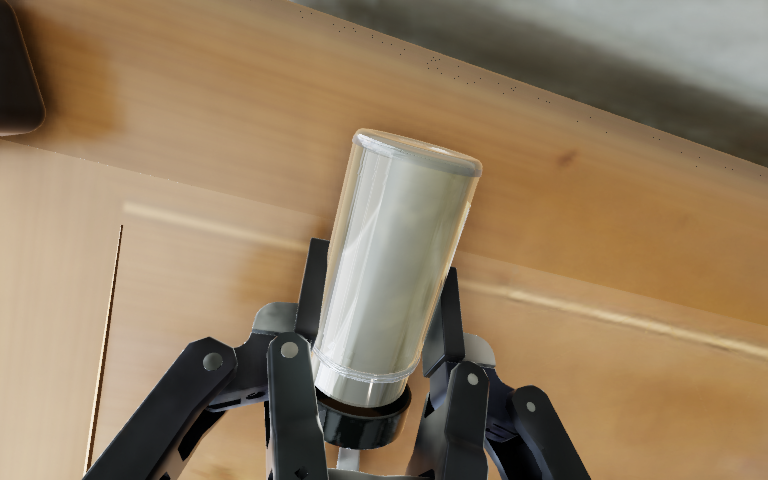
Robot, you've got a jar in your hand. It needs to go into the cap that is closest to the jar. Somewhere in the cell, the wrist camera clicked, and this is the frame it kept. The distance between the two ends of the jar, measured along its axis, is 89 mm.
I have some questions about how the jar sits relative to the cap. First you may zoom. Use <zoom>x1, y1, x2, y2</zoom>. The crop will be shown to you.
<zoom>170, 40, 610, 480</zoom>
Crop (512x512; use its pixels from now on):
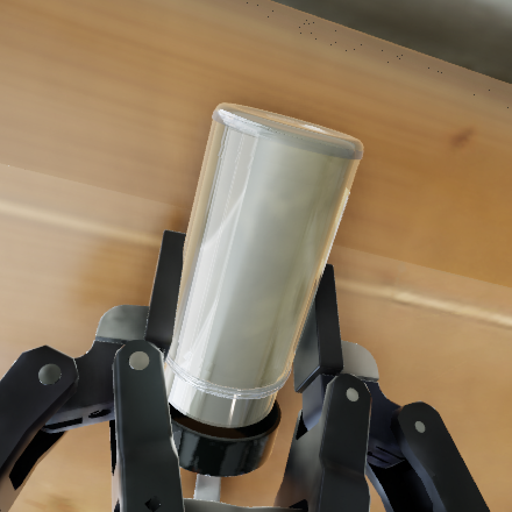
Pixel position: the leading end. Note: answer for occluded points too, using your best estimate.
(217, 383)
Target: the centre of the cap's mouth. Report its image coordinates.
(217, 397)
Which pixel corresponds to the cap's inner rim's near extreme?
(208, 435)
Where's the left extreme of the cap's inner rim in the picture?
(155, 382)
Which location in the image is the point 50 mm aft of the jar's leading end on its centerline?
(255, 248)
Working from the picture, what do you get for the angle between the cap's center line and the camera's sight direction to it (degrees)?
59.8 degrees
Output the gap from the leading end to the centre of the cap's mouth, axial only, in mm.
4.7 mm
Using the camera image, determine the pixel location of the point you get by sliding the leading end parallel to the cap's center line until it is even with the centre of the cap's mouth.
(214, 396)
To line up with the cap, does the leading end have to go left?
no
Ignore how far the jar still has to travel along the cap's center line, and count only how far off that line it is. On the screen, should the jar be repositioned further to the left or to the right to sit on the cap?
It should be repositioned further to the right.
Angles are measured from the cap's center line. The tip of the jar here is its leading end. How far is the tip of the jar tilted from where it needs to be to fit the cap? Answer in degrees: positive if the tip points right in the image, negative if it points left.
-1.8°
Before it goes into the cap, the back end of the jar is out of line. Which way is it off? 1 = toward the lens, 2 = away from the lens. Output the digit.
1
